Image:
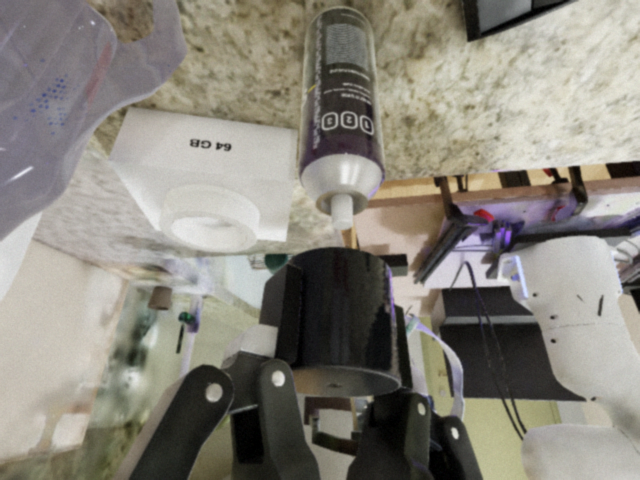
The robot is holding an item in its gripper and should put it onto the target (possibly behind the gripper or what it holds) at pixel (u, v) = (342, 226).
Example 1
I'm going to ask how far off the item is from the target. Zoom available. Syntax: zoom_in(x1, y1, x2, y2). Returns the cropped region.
zoom_in(210, 130, 470, 390)
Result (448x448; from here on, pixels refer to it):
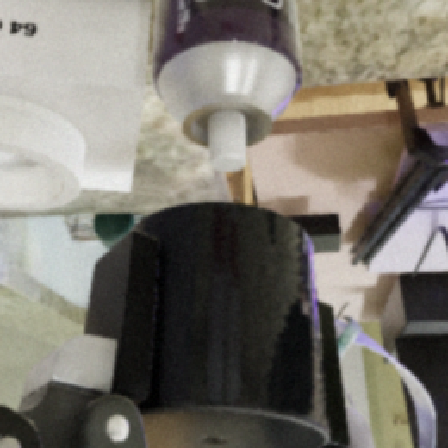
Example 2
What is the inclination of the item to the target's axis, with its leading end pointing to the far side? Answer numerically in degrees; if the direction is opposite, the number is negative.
11
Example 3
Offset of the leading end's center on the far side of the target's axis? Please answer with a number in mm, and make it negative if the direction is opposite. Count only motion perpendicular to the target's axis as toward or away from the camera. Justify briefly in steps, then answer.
Leading end at x=217, y=254, target at x=227, y=165
Gap along the axis ≈ 33.1 mm
Pushed straight on, it lands at x=217, y=150
Its miss has a component of 14.9 px to the near side
Scale that way ≈ 1.54 px/mm
Offset = 14.9 / 1.54 = 9.7 mm
Final answer: -9.7
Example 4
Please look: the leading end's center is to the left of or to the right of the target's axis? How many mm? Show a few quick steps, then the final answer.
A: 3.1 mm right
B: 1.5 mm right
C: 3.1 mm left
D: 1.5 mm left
Leading end at x=217, y=254, target at x=227, y=165
Gap along the axis ≈ 33.1 mm
Pushed straight on, it lands at x=217, y=150
Its miss has a component of 10.1 px left
Scale that way ≈ 3.21 px/mm
Offset = 10.1 / 3.21 = 3.1 mm
Final answer: C
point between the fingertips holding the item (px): x=218, y=274
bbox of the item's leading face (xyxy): [123, 201, 313, 295]
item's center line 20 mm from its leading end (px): x=216, y=323
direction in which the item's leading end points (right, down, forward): [0.05, -0.81, 0.59]
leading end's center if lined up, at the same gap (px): x=228, y=265
